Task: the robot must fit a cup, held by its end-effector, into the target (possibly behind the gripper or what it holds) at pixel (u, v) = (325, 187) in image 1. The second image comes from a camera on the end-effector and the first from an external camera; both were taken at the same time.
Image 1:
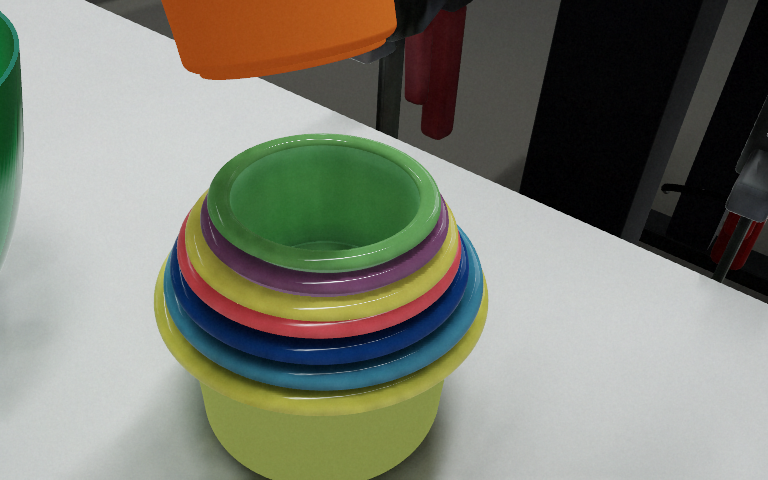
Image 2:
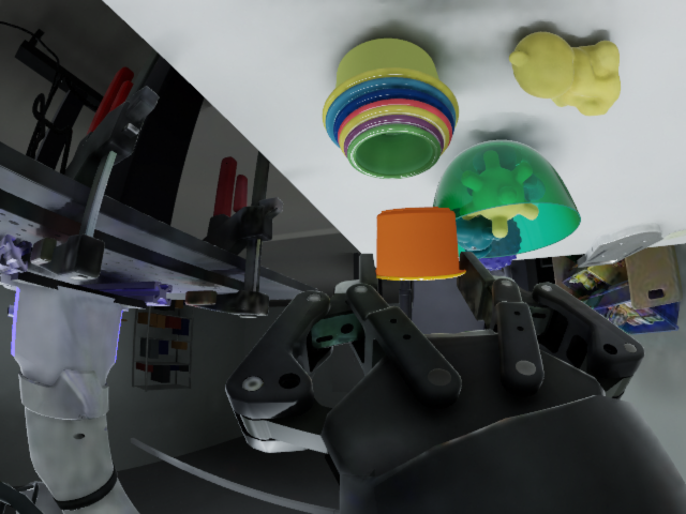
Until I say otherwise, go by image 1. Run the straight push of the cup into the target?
Not yet. Swing the cup's tail end 11° right and 16° to the near side, pivoting on its leading end. Move the cup 6.7 mm right and 6.4 mm to the far side. Then push it straight in.
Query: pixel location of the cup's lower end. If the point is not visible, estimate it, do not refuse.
(293, 57)
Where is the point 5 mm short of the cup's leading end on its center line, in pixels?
(288, 30)
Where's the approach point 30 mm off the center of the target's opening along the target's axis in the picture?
(326, 68)
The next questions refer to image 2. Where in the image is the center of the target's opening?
(394, 157)
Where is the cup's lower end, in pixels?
(415, 210)
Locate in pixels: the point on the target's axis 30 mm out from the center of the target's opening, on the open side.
(397, 203)
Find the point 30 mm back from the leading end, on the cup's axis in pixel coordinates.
(417, 266)
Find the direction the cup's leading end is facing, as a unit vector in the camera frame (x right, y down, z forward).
[-0.04, -1.00, -0.06]
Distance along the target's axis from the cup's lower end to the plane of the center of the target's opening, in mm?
35.1 mm
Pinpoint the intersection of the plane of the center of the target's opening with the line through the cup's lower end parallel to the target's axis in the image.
(410, 155)
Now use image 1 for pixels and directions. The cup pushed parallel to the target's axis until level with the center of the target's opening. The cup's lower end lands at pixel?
(296, 203)
